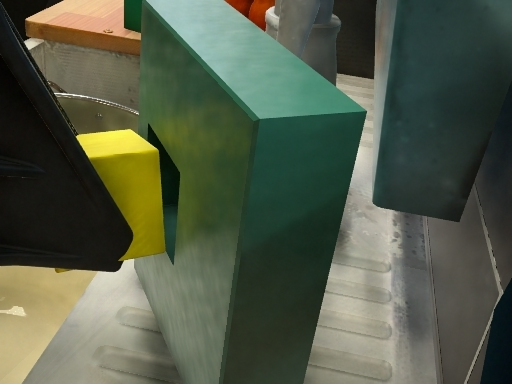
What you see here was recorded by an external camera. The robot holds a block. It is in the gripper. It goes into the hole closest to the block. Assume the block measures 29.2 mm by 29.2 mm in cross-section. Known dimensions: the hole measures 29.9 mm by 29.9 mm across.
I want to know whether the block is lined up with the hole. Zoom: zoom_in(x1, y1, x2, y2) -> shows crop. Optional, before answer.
zoom_in(20, 10, 310, 300)
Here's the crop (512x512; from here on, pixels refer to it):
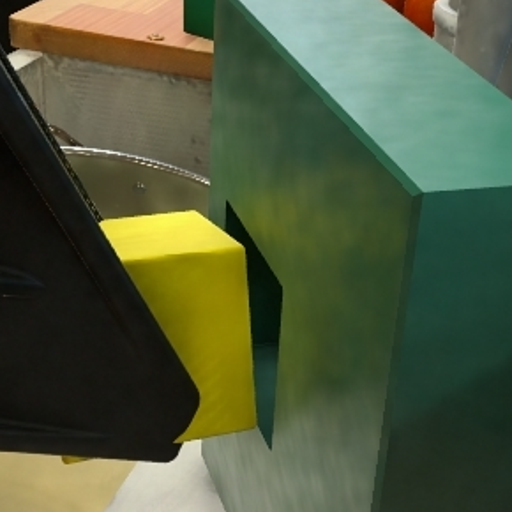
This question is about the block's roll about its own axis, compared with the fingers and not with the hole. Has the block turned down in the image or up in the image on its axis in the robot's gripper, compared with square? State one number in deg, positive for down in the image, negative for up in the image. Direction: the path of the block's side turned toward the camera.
-10
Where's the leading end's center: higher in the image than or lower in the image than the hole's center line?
Higher
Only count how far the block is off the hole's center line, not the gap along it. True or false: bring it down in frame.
True
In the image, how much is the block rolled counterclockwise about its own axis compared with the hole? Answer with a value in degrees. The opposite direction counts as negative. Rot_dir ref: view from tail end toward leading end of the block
15
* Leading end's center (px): (226, 314)
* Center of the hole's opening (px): (248, 322)
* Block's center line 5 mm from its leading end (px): (195, 318)
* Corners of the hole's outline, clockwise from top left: (226, 198), (283, 288), (271, 453), (220, 351)
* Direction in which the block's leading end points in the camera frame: [0.91, -0.14, 0.40]
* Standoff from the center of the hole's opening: 0.0026 m
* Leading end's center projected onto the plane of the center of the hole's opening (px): (241, 312)
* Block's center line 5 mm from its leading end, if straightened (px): (195, 317)
